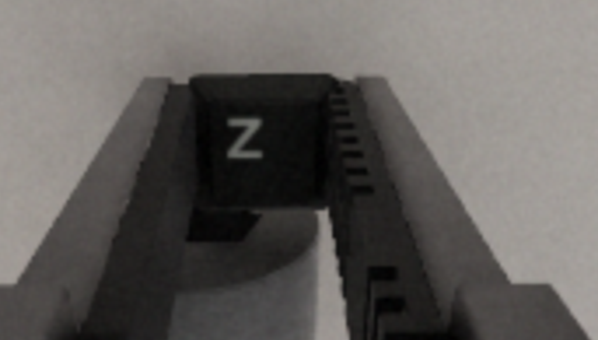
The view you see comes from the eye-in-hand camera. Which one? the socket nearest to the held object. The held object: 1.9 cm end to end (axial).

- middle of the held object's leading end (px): (264, 215)
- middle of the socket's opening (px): (193, 220)
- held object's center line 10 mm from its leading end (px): (263, 144)
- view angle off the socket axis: 62 degrees
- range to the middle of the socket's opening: 10.4 cm
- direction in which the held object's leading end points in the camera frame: [0.01, 0.84, 0.54]
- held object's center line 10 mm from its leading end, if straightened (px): (264, 144)
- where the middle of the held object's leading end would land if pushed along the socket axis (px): (264, 234)

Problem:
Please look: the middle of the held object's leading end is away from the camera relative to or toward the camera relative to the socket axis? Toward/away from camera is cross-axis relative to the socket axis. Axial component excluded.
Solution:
toward

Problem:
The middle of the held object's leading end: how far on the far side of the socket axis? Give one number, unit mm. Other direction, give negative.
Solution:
-5

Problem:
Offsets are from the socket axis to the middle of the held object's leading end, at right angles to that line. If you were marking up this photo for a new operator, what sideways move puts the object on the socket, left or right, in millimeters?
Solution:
Left, 10 mm

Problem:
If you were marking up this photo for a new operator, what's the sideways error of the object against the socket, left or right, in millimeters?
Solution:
Right, 10 mm
